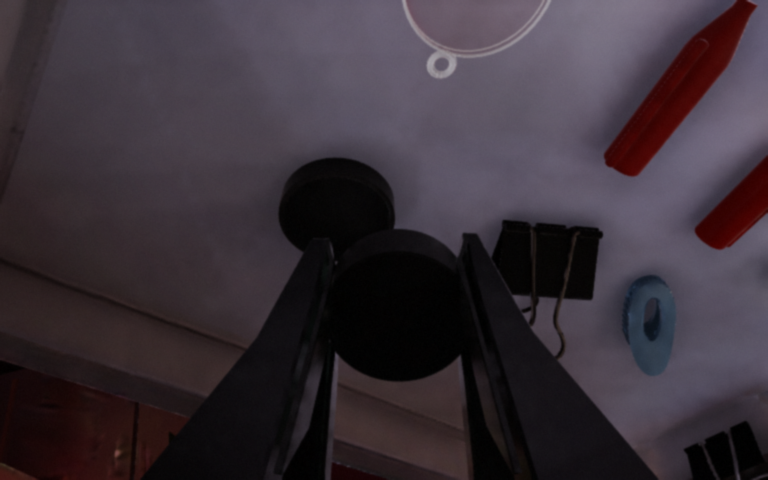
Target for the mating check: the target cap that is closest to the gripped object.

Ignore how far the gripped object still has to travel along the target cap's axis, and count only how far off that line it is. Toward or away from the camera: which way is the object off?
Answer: Toward the camera

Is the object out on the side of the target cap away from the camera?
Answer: No

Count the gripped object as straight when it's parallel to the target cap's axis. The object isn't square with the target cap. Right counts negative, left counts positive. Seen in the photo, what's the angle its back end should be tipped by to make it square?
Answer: -3°

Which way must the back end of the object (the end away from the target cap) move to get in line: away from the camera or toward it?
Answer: Away from the camera

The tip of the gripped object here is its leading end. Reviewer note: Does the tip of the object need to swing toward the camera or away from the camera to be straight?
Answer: The tip needs to swing 20° toward the camera.

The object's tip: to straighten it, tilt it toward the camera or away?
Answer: Toward, by 20°.

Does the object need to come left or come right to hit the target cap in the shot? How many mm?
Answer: Left, 15 mm

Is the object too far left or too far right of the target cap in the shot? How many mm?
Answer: Right, 15 mm
